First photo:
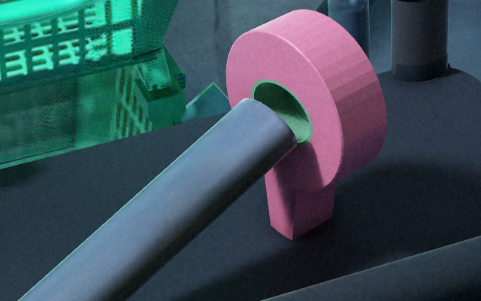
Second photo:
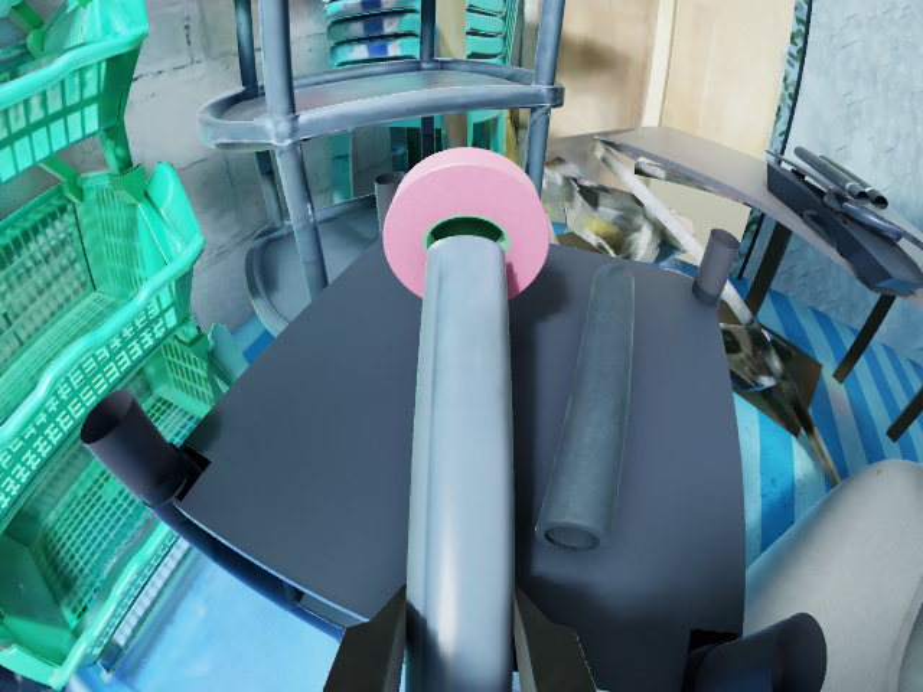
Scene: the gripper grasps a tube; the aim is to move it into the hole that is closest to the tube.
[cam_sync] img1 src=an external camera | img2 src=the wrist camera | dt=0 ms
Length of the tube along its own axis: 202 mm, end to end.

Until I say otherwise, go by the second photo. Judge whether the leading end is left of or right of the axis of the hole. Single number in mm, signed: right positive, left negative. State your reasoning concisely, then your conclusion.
Leading end at [466, 254], hole at [466, 243]
Gap along the axis ≈ 6.5 mm
Pushed straight in, it lands at [466, 247]
Its miss has a component of 0.2 px left
Scale that way ≈ 2.29 px/mm
Offset = 0.2 / 2.29 = 0.1 mm
Final answer: -0.1
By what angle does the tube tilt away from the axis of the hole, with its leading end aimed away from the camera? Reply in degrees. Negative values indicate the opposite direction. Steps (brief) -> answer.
If it were straight, the tube would be seen about 29° from end-on
It's seen about 48° from end-on
Its rear end leans 48 - 29 = 19° away from the camera, so its leading end points towards the camera
Final answer: -19
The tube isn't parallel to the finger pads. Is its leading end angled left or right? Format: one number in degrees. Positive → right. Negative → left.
1
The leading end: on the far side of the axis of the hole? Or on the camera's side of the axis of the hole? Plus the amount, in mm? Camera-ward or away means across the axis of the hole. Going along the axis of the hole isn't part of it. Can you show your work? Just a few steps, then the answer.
The second photo: leading end at [466, 254], hole at [466, 243]
The first photo: leading end at [269, 122], hole at [281, 112]
Let g be the gap along the axis, d the offset away from the second photo's camera, and s the offset to the right in the second photo
s ≈ -0.1 mm
In the second photo it looks 4.7 mm out along the axis: 0.47 g + 0.88 d = 4.7
In the first photo it looks 6.1 mm out along the axis: 0.83 g + 0.35 d - 0.43 s = 6.1
Solving: g = 6.5 mm, d = 1.9 mm
Final answer: 1.9 mm to the far side
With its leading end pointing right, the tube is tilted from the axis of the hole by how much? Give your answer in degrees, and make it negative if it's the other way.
0
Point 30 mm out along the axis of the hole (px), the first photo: [226, 140]
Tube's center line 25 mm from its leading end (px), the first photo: [227, 160]
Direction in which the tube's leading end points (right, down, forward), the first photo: [0.71, -0.64, 0.31]
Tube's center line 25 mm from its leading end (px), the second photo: [465, 302]
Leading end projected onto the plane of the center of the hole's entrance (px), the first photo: [281, 116]
